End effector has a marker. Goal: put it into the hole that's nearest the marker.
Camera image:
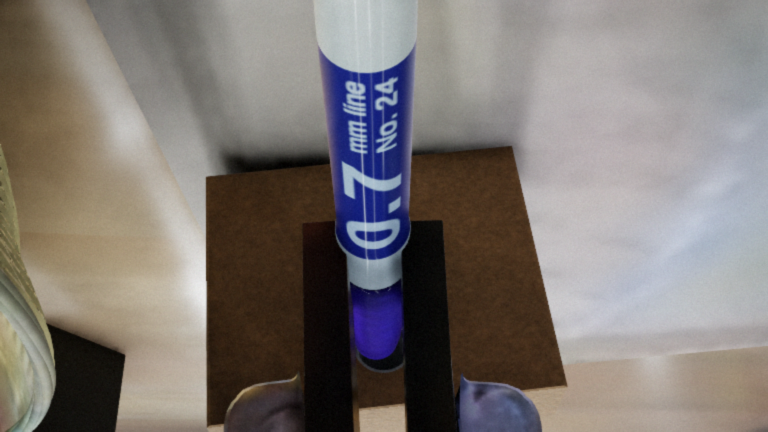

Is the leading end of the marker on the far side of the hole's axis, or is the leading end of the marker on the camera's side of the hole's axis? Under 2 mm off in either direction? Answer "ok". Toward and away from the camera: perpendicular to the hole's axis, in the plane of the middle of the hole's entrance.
Camera's side

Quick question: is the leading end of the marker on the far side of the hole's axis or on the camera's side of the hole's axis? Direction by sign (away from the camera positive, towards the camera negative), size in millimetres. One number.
-6

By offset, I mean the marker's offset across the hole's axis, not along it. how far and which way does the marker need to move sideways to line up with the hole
2 mm right

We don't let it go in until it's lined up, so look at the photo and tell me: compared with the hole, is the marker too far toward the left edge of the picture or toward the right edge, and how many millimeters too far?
Toward the left edge, 2 mm

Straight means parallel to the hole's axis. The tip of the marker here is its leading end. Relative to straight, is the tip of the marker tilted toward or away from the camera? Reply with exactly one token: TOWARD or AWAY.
AWAY

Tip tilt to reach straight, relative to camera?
5° toward the camera.

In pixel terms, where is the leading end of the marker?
(376, 338)

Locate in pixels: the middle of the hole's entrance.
(383, 344)

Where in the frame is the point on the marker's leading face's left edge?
(353, 339)

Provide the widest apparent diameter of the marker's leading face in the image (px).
45

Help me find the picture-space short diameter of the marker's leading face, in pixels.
43

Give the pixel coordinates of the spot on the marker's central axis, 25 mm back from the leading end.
(375, 296)

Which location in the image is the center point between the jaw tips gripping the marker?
(372, 250)

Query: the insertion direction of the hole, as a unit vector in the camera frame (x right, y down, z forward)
[0.02, 0.52, 0.86]

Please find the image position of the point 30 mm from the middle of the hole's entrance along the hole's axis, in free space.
(381, 288)

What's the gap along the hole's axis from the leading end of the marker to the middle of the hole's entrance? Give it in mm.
18 mm

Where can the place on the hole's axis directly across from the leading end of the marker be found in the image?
(382, 313)

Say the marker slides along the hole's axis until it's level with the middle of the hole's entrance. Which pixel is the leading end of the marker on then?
(378, 368)
